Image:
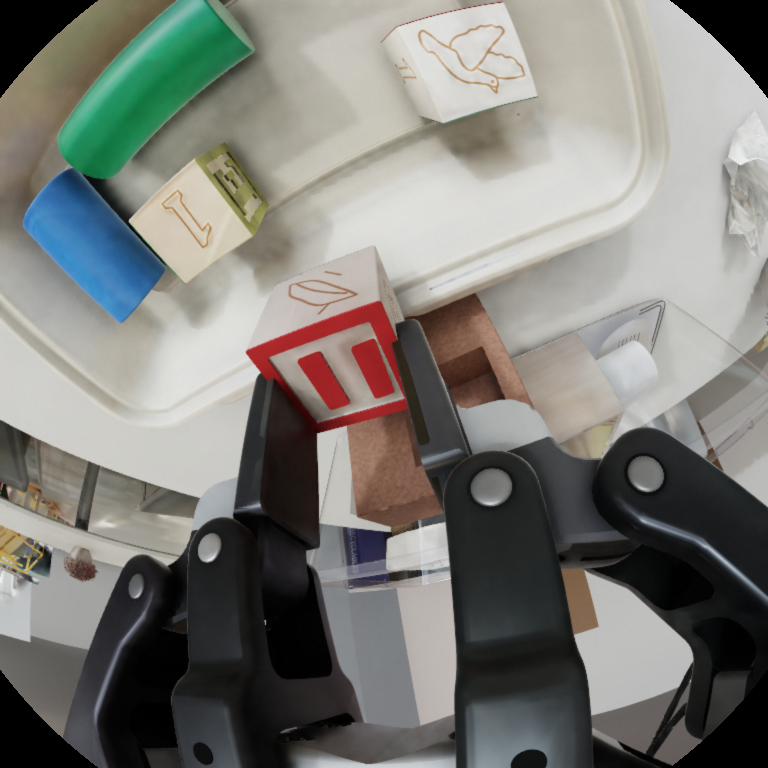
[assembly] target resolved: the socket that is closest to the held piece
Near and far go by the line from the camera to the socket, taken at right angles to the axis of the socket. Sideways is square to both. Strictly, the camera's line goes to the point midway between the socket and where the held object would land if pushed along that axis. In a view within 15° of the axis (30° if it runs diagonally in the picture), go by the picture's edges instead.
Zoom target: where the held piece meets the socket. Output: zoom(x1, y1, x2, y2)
zoom(190, 220, 560, 590)
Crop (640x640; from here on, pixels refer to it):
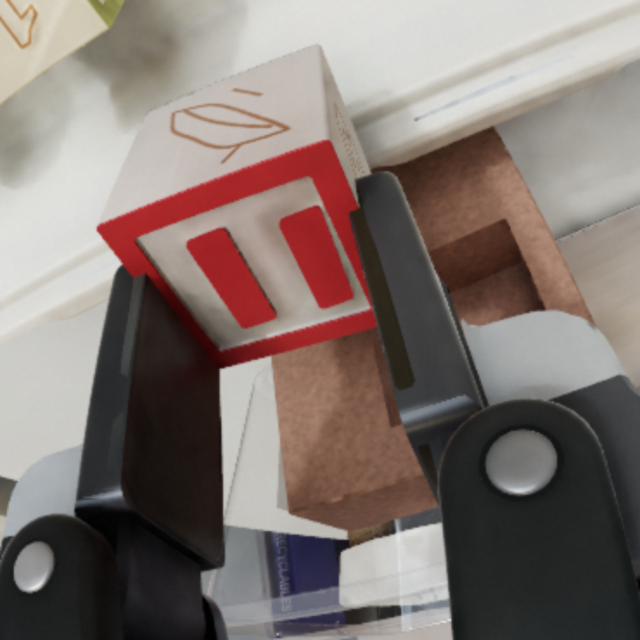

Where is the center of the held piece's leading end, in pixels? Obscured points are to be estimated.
(300, 275)

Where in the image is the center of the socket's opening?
(452, 317)

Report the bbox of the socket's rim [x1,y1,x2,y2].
[359, 217, 566, 428]

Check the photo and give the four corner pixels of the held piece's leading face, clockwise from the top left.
(225, 243), (379, 194), (404, 319), (210, 372)

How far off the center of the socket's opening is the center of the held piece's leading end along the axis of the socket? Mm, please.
31.5 mm

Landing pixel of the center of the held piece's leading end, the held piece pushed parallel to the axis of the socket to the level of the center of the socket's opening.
(381, 353)

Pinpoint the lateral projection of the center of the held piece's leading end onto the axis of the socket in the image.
(389, 227)

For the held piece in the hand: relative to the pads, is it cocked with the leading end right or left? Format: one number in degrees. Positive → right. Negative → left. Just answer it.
2

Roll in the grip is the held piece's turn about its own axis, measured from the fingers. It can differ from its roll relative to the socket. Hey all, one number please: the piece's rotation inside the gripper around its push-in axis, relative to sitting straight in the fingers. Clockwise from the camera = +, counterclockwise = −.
5°

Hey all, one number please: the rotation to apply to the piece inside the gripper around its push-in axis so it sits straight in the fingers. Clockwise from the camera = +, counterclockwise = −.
-5°

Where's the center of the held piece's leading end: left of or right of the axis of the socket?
left

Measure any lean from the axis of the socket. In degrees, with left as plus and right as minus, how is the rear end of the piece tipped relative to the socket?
-13°

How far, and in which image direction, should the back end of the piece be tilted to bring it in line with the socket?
13° to the left

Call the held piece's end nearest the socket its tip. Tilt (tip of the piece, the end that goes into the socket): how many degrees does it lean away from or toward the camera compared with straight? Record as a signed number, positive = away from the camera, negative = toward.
-6°

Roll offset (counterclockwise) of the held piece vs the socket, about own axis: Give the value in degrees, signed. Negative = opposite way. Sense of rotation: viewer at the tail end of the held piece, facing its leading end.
-1

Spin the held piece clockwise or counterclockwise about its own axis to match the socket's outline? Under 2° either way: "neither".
neither

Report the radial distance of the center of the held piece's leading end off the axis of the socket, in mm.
16.2 mm
